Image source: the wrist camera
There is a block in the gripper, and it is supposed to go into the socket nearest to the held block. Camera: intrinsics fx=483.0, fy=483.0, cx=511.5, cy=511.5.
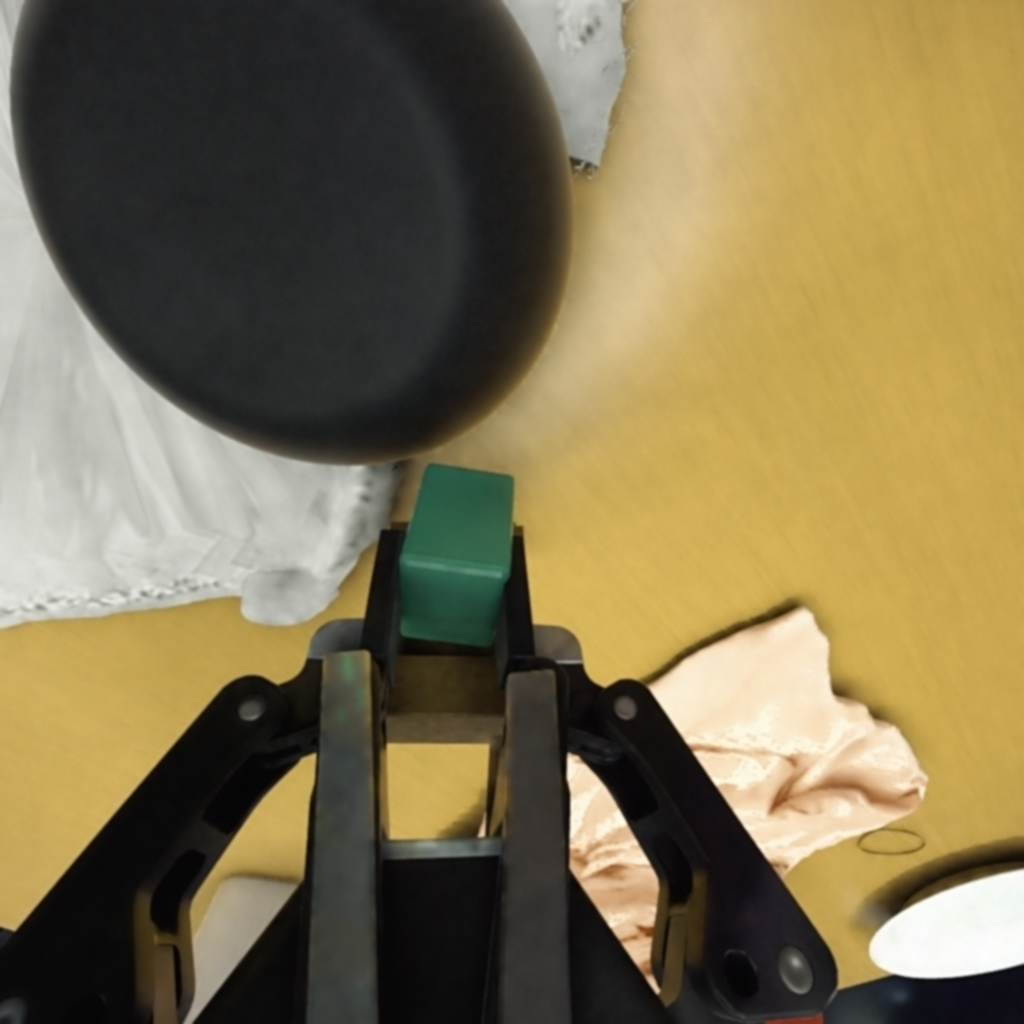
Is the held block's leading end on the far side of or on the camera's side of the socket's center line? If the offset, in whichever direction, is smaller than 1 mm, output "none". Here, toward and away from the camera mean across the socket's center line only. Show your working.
Leading end at (454, 590), socket at (449, 593)
Gap along the axis ≈ 4.7 mm
Pushed straight in, it lands at (454, 597)
Its miss has a component of 4.9 px towards the camera
Scale that way ≈ 2.49 px/mm
Offset = 4.9 / 2.49 = 2.0 mm
Answer: camera's side

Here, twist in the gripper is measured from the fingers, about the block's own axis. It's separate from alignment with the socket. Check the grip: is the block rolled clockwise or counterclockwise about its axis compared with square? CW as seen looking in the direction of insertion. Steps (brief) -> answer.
Across its leading end, its midline runs from (412, 585) to (496, 596)
Square in the fingers, that would run from (412, 588) to (496, 592)
So it's rolled about 6° clockwise
Answer: clockwise

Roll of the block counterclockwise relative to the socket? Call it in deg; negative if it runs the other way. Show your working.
Across its leading end, its midline runs from (412, 585) to (496, 596)
Matched to the socket, that would run from (412, 587) to (496, 593)
So it's rolled about 4° clockwise
Answer: -4

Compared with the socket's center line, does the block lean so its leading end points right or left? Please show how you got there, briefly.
Leading end at (454, 590)
30 mm back along its center line: (462, 529)
If it were straight, that would be at (452, 535)
The difference has a component of 10.0 px right
At about 3.42 px/mm, that's 10.0 / 3.42 = 2.9 mm
Its back end leans asin(2.9 / 30) = 6° that way, so its leading end points left
Answer: left

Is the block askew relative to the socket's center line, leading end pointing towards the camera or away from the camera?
towards

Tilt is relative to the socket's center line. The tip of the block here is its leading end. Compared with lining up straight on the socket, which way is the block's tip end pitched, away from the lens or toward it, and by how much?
Toward the lens, 4°

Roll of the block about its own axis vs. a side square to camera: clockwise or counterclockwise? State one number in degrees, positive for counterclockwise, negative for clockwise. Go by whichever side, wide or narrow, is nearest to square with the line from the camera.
-2

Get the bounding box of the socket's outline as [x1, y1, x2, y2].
[390, 539, 497, 656]

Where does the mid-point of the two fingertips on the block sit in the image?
(454, 550)

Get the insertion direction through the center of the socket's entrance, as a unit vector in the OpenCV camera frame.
[-0.07, 0.66, 0.75]

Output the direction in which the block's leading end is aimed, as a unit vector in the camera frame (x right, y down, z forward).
[-0.16, 0.71, 0.68]

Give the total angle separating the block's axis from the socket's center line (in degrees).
7
